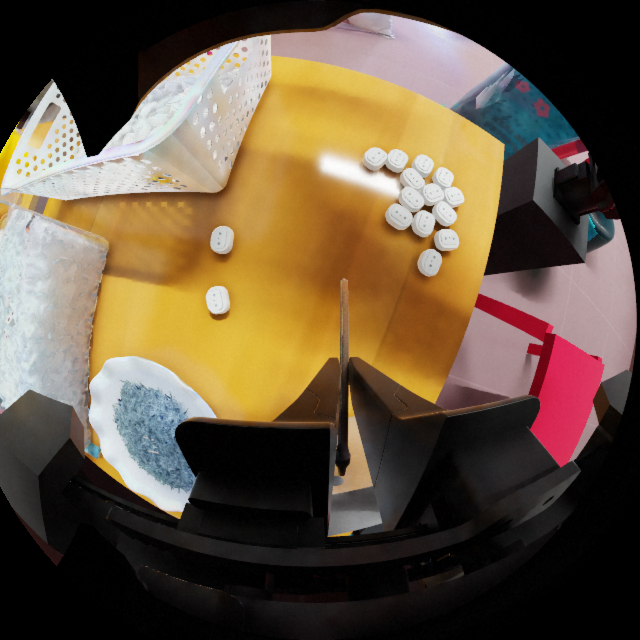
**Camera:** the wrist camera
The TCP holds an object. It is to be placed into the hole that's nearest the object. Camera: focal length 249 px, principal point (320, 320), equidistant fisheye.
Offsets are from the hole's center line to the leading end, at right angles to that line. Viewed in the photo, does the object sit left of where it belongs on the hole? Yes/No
No

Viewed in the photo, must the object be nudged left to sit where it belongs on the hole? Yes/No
Yes

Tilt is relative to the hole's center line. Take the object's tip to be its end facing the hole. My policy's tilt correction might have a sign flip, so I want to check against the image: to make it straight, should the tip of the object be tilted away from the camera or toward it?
The tip should be tilted toward the camera.

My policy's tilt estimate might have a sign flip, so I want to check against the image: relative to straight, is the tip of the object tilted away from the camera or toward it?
The tip is tilted away from the camera.

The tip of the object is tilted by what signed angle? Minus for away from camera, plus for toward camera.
-8°

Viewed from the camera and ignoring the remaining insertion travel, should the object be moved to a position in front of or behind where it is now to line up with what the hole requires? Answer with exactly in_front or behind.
in_front

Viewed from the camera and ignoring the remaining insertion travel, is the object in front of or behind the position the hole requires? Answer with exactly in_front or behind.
behind
